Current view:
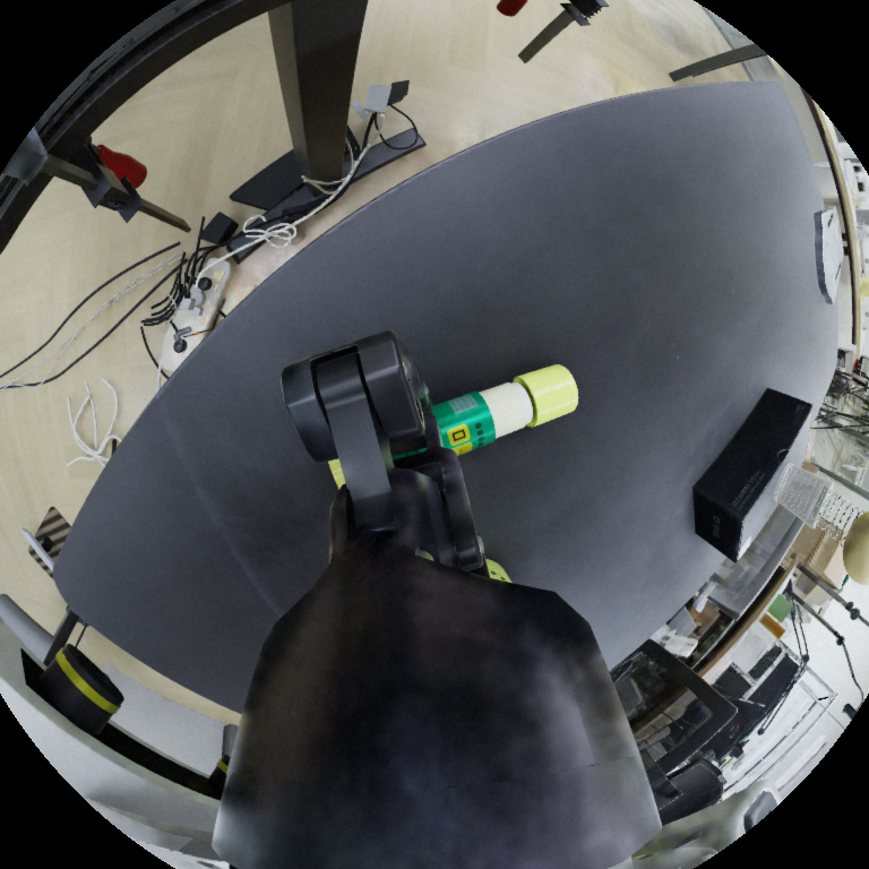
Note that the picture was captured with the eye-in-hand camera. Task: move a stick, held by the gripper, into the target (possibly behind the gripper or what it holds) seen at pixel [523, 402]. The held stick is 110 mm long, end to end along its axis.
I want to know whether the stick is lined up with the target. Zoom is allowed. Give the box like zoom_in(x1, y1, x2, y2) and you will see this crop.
zoom_in(410, 330, 560, 480)
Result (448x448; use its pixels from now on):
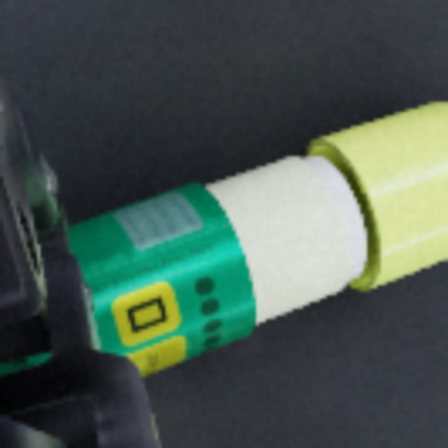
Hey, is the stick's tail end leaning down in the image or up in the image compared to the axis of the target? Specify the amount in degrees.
Down, 0.8°
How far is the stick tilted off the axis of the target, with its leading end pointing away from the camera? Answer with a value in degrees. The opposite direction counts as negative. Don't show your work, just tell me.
0.8
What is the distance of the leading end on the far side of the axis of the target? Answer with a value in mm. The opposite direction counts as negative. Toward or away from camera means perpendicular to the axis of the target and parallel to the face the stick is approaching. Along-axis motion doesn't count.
-2
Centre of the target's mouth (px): (339, 215)
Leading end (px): (334, 216)
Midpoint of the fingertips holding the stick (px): (32, 328)
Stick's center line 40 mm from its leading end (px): (144, 287)
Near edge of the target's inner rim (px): (368, 205)
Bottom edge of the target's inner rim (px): (362, 283)
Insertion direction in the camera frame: [0.93, -0.33, 0.15]
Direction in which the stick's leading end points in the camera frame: [0.93, -0.34, 0.16]
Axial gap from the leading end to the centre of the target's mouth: 2 mm
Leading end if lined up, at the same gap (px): (331, 218)
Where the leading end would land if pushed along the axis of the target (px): (342, 214)
